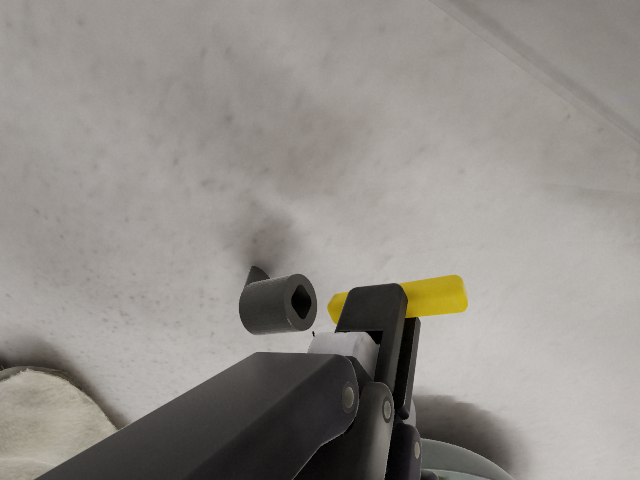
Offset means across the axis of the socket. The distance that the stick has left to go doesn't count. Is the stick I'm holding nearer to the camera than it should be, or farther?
It's nearer than it should be.
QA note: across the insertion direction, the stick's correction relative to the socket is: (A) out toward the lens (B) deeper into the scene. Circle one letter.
B
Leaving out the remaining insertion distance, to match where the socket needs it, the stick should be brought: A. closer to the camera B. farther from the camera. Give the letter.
B
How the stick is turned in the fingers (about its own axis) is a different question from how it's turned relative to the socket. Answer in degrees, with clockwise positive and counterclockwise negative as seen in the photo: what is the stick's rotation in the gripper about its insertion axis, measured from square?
+13°
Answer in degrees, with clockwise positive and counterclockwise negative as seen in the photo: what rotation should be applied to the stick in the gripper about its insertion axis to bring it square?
-13°
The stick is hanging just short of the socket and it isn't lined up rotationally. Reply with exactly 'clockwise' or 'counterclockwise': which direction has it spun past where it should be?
clockwise
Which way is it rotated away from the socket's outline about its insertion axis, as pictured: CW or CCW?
CW
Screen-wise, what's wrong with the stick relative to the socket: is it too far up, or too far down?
It's too far down on the screen.
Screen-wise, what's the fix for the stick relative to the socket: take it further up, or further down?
Take it further up on the screen.
